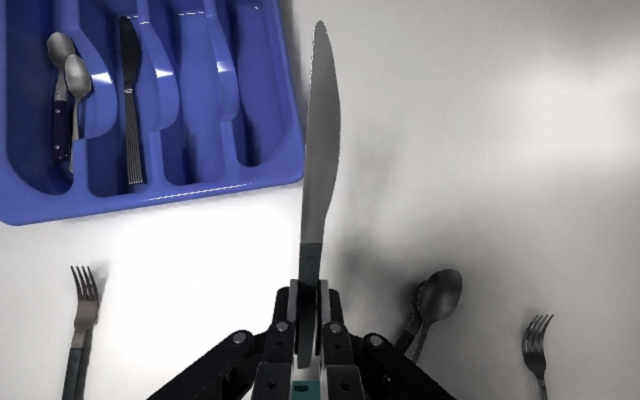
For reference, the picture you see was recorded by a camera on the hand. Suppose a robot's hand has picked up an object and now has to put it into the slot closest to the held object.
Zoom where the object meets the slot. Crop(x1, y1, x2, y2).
crop(250, 300, 350, 400)
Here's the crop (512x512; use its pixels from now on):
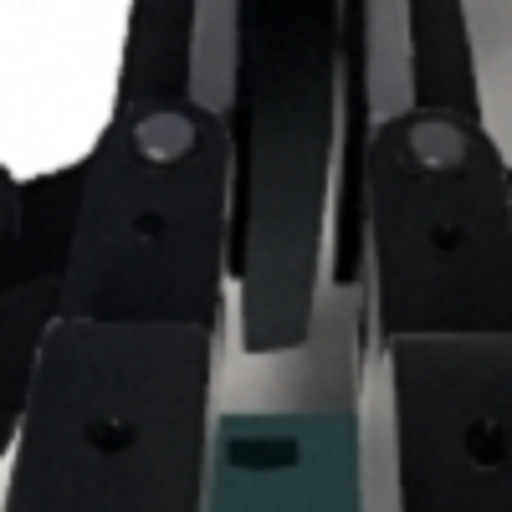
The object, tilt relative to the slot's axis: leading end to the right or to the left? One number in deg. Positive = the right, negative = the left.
0
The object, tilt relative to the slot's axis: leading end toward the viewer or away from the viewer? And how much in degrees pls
Toward, 2°
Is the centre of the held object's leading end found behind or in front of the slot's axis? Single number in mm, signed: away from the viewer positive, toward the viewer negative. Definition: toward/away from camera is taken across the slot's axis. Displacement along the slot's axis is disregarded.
-0.7
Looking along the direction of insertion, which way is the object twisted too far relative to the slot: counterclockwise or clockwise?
counterclockwise
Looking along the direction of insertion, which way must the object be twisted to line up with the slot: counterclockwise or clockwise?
clockwise
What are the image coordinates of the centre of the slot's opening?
[263, 453]
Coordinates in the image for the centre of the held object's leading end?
[274, 344]
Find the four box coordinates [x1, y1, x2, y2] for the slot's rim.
[226, 437, 300, 469]
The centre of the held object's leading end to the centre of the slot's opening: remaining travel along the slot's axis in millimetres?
29.6 mm
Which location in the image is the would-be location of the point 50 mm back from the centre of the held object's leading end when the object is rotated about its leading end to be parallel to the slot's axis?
[287, 111]
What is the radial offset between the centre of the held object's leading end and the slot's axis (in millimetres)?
1.0 mm
